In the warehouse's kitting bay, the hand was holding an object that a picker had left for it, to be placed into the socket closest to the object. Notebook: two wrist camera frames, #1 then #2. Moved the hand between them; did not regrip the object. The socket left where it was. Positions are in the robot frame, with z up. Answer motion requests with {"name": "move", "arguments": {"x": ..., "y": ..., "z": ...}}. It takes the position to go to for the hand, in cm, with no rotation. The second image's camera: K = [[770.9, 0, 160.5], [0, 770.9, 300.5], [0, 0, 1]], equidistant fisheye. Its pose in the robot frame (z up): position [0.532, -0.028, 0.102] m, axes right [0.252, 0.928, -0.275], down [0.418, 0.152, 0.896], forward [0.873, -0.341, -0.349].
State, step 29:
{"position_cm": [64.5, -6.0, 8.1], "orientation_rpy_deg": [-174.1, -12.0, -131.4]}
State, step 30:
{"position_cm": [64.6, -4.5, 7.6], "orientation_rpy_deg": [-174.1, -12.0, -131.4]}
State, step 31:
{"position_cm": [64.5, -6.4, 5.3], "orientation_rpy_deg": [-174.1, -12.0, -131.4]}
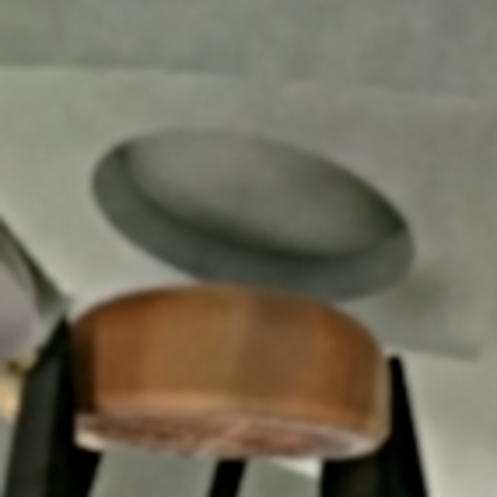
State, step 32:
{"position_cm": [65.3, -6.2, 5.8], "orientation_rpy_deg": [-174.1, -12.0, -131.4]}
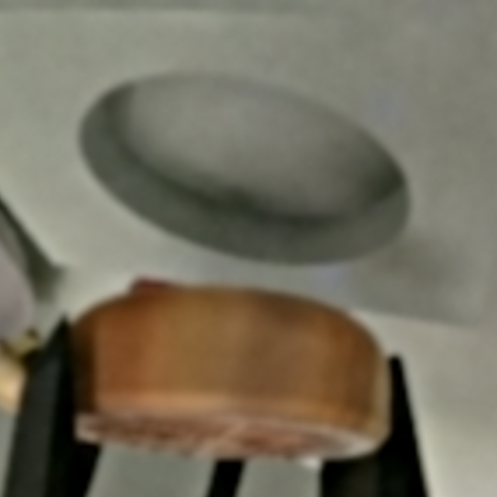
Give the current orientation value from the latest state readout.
[-174.1, -12.0, -131.4]
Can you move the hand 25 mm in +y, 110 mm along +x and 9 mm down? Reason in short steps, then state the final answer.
Now at [65.3, -6.2, 5.8]
Move by [11.0, 2.5, -0.9]
x: 65.3 + 11.0 = 76.3
y: -6.2 + 2.5 = -3.7
z: 5.8 - 0.9 = 4.9
=> {"name": "move", "arguments": {"x": 76.3, "y": -3.7, "z": 4.9}}
